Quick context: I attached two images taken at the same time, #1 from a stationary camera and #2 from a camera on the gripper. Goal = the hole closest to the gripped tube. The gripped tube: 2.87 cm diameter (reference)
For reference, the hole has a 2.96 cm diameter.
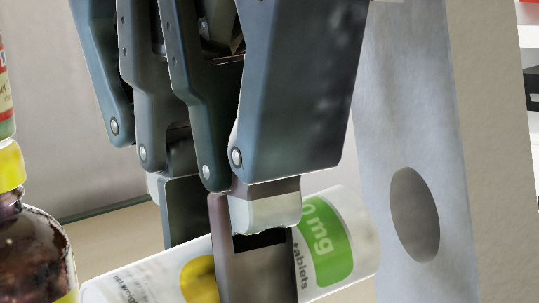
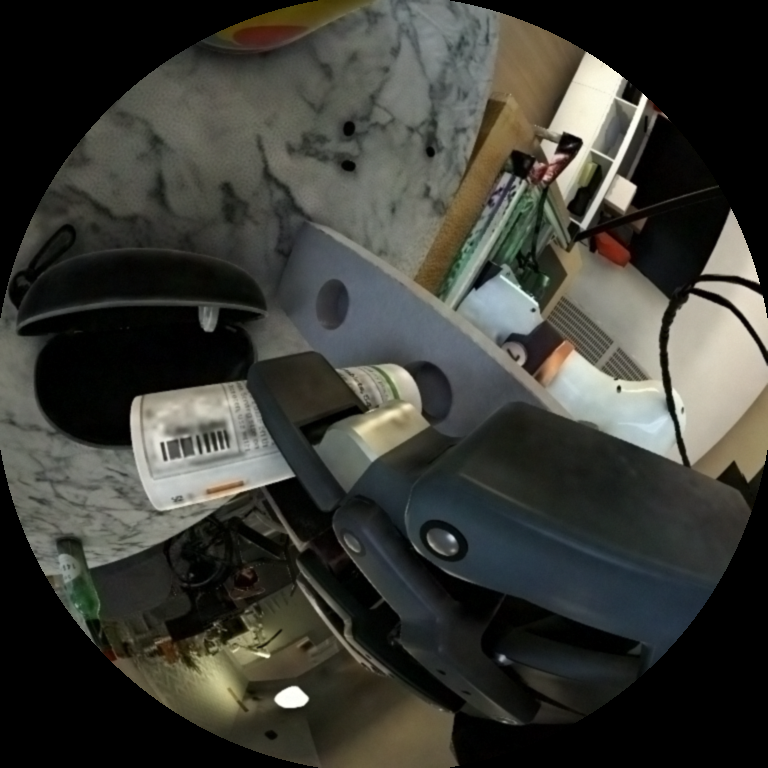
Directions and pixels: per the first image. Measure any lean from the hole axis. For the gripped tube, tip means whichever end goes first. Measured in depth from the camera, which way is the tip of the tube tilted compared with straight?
Away from the camera
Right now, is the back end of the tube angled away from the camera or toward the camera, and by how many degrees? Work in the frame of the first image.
Toward the camera, 3 degrees
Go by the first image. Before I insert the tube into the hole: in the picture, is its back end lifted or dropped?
Dropped
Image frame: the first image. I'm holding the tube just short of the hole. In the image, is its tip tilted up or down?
Up
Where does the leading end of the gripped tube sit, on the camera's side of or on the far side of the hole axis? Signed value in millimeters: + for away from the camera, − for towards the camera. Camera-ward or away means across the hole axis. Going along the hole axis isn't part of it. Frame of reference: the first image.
0.6
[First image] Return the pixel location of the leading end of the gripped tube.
(353, 231)
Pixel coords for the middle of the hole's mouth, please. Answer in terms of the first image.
(414, 215)
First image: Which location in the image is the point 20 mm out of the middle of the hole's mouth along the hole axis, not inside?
(354, 229)
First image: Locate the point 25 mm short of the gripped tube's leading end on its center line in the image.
(280, 259)
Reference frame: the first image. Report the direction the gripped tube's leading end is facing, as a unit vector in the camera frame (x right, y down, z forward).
[0.85, -0.31, 0.44]
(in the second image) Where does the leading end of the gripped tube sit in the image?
(392, 402)
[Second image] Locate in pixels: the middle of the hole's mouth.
(421, 394)
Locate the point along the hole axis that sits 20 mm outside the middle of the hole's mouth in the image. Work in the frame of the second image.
(392, 403)
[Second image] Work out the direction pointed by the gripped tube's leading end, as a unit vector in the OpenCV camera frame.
[0.74, -0.12, 0.67]
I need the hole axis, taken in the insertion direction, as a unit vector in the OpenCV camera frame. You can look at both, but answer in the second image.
[0.64, -0.13, 0.76]
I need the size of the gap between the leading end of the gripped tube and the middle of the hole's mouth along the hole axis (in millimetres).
20.3
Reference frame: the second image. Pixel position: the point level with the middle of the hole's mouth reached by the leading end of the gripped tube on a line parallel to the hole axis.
(421, 393)
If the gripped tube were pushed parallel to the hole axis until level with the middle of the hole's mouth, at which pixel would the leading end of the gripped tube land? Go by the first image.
(413, 216)
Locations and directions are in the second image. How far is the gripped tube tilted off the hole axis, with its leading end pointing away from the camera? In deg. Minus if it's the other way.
-7
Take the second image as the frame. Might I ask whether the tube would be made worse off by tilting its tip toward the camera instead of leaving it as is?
Yes
